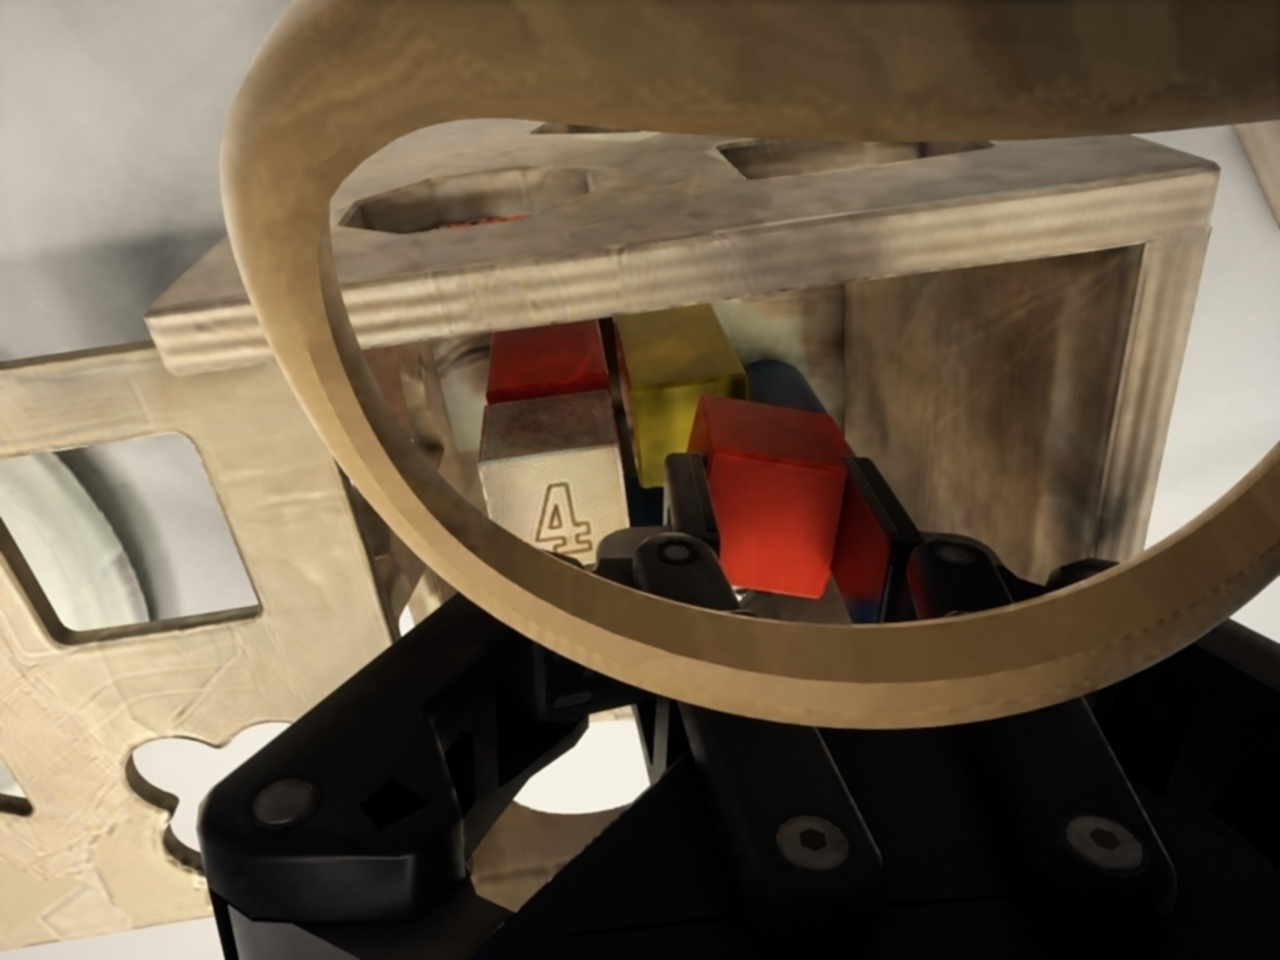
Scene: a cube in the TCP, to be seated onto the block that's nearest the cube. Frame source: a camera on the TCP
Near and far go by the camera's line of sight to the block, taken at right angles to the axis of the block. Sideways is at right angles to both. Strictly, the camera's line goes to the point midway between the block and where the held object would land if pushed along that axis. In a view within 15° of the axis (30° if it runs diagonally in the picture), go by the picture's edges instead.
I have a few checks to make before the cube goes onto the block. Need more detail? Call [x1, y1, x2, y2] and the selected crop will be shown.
[500, 260, 880, 640]
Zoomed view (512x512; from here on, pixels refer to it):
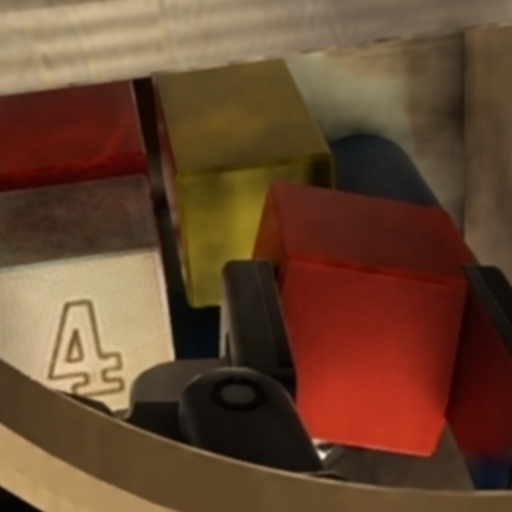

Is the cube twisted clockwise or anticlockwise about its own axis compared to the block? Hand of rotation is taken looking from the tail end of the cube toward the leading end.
clockwise

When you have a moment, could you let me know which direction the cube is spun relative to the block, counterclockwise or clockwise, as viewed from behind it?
Clockwise

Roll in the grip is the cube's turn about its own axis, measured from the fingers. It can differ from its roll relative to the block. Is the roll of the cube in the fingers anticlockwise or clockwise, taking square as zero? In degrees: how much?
9 deg clockwise

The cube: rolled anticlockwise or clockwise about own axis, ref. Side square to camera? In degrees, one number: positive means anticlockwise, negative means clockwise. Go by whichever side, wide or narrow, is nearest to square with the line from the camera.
-28

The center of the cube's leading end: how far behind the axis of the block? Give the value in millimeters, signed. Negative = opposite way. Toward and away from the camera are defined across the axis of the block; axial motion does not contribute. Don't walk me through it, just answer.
-2.4

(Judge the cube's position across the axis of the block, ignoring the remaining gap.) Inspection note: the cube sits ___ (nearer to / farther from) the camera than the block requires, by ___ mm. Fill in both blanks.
Nearer to, 2.4 mm

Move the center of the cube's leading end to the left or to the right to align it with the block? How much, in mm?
9.8 mm left

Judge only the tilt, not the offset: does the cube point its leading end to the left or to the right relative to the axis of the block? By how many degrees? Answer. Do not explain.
4 deg right

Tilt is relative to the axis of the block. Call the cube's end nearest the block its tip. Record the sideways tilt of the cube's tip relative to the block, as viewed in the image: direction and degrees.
Right, 4°

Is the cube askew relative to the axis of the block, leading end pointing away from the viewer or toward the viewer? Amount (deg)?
4 deg away

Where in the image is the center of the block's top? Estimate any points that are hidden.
[260, 234]

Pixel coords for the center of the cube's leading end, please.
[337, 274]

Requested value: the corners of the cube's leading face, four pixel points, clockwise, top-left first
[269, 177], [449, 208], [400, 364], [231, 337]

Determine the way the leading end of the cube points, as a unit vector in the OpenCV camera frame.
[-0.02, -0.46, 0.89]

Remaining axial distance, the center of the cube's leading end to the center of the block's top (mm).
25.5 mm

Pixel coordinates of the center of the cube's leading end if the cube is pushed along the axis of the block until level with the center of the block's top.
[307, 204]
